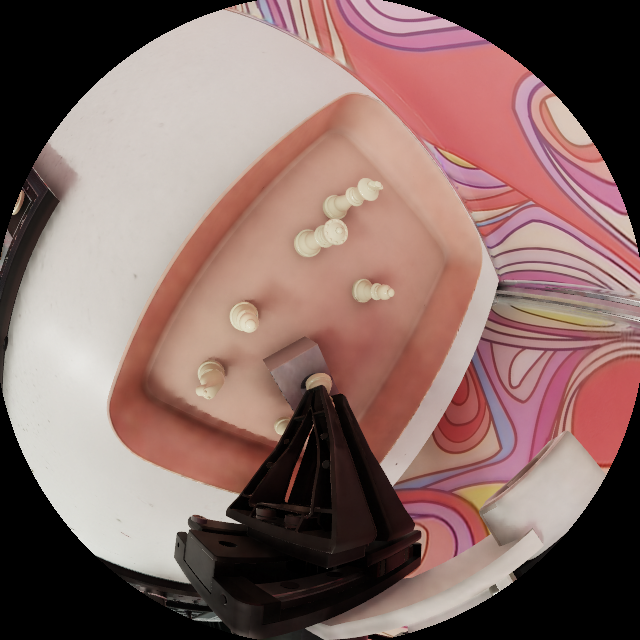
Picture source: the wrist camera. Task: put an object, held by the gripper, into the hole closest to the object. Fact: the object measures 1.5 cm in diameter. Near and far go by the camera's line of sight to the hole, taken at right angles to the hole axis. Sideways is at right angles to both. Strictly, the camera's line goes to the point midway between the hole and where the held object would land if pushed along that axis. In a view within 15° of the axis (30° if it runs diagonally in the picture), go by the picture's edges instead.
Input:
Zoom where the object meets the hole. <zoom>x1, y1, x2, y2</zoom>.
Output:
<zoom>270, 340, 370, 440</zoom>
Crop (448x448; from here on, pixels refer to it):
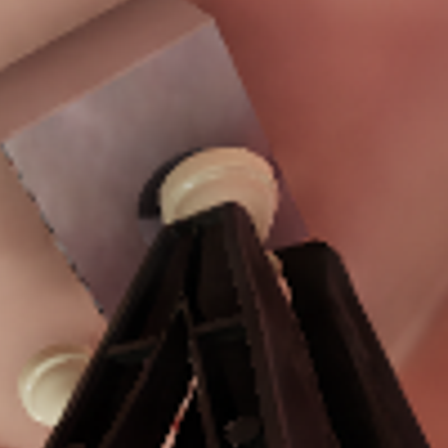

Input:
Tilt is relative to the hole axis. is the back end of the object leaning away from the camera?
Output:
yes

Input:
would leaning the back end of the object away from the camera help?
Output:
no

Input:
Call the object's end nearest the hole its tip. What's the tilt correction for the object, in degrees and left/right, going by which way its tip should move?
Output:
20° left

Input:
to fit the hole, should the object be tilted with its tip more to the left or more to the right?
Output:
left
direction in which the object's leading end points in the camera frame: [-0.22, -0.48, 0.85]
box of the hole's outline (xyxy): [137, 148, 251, 260]
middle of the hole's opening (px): [195, 205]

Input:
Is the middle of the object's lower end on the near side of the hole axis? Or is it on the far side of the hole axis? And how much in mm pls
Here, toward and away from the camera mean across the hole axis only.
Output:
near side, 3.3 mm
